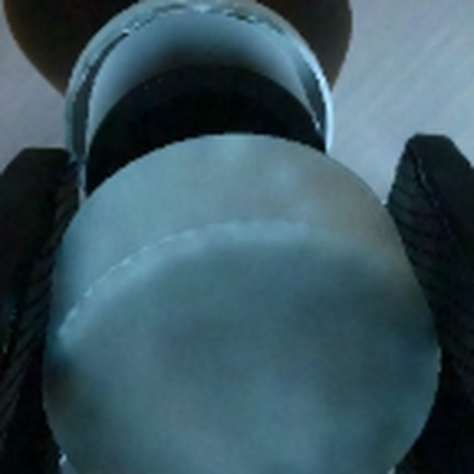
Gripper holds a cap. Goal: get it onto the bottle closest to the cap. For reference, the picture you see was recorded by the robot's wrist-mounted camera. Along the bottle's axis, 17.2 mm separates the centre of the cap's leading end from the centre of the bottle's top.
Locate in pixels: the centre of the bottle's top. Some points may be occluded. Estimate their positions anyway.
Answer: [208, 183]
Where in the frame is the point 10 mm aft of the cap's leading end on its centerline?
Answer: [241, 365]
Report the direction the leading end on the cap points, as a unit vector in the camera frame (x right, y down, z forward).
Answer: [-0.10, -0.49, 0.87]
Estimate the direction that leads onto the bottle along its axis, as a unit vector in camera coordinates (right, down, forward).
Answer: [-0.11, -0.48, 0.87]
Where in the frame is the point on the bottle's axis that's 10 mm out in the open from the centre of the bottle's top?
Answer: [216, 231]
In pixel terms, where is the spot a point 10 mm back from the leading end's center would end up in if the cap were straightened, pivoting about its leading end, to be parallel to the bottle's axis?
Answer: [243, 364]
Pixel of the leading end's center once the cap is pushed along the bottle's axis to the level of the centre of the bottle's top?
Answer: [216, 203]
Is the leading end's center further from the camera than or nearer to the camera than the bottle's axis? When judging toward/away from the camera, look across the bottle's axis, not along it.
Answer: Further
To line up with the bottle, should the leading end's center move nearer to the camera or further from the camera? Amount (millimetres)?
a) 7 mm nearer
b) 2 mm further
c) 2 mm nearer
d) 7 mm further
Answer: c
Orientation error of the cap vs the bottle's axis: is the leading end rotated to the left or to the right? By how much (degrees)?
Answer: Right, 1 degree
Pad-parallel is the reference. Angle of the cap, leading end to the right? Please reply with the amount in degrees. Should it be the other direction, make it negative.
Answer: -1
